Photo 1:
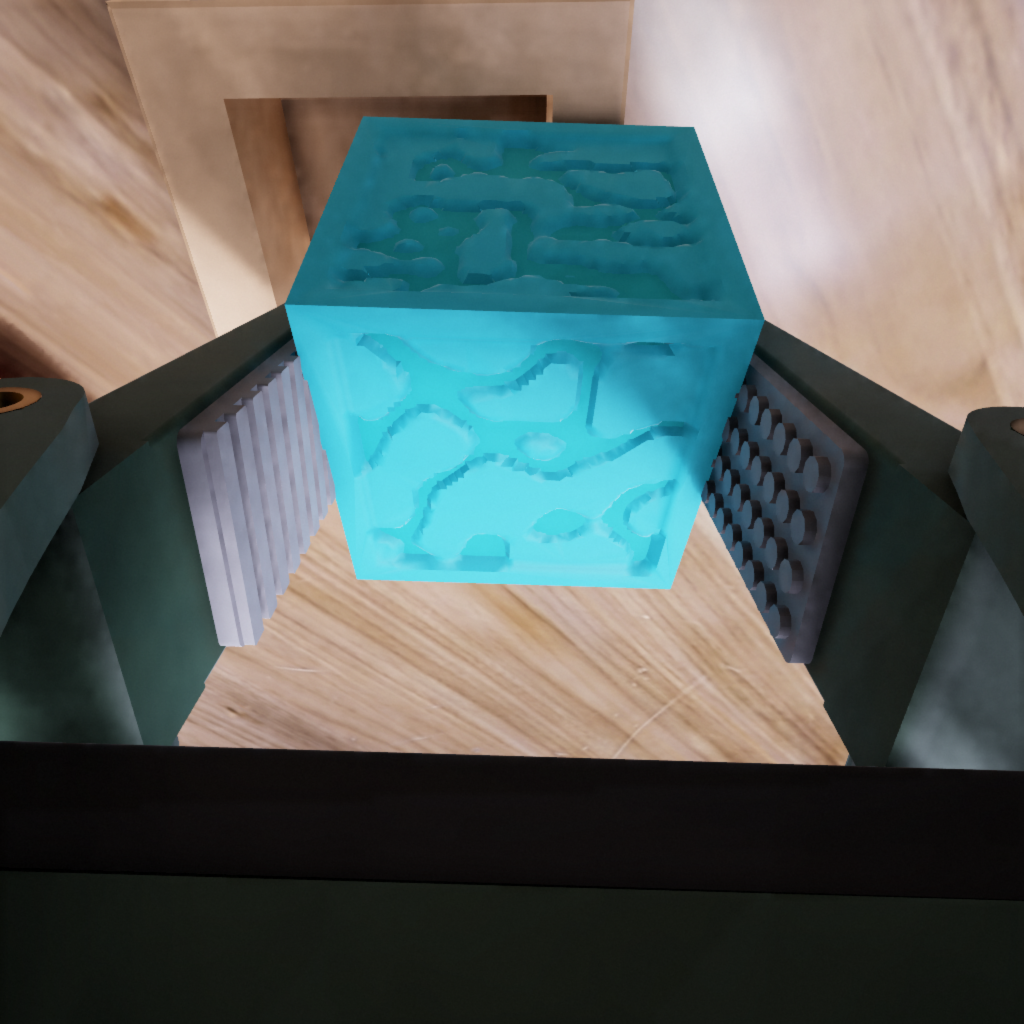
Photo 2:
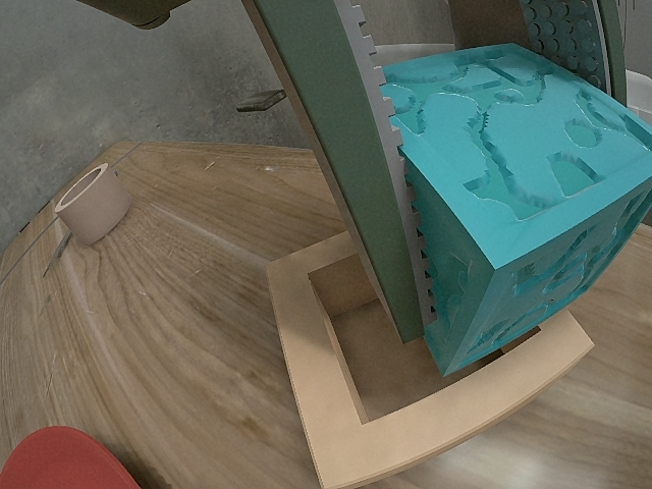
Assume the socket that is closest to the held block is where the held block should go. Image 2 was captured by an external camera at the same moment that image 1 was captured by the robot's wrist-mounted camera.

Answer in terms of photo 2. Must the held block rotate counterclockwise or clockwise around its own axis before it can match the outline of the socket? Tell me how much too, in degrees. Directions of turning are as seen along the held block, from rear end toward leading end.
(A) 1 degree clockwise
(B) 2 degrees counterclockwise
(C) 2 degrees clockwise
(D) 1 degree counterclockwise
B
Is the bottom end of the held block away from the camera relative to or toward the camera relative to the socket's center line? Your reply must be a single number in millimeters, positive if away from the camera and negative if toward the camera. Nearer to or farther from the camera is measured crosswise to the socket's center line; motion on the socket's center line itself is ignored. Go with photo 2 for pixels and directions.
12.2
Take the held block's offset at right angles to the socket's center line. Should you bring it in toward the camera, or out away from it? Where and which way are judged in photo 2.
In toward the camera
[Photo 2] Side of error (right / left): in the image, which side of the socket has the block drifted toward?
Right
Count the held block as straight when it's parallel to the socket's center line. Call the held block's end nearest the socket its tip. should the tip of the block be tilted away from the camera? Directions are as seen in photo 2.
no
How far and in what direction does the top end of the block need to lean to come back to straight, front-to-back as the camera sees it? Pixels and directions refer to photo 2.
7° away from the camera
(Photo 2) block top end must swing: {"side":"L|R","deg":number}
{"side":"L","deg":4}
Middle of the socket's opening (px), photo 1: [406, 259]
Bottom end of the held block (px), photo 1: [523, 272]
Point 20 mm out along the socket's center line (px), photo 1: [391, 308]
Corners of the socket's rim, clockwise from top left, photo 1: [223, 98], [553, 94], [546, 382], [296, 383]
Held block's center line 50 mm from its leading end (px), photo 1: [518, 476]
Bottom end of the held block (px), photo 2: [479, 259]
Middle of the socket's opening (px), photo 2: [415, 301]
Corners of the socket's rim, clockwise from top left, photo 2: [307, 273], [444, 215], [541, 330], [361, 425]
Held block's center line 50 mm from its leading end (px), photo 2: [514, 98]
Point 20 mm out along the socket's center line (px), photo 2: [412, 255]
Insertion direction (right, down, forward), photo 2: [0.26, 0.68, 0.69]
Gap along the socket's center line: 5.7 mm
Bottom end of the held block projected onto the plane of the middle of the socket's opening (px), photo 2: [477, 271]
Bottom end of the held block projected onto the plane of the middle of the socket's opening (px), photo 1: [523, 259]
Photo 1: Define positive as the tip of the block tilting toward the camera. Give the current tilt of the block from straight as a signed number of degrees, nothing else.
8
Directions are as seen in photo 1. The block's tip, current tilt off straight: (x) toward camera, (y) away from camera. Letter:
x
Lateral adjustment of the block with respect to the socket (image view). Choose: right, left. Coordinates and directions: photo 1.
Left
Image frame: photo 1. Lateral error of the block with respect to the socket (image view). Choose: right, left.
Right
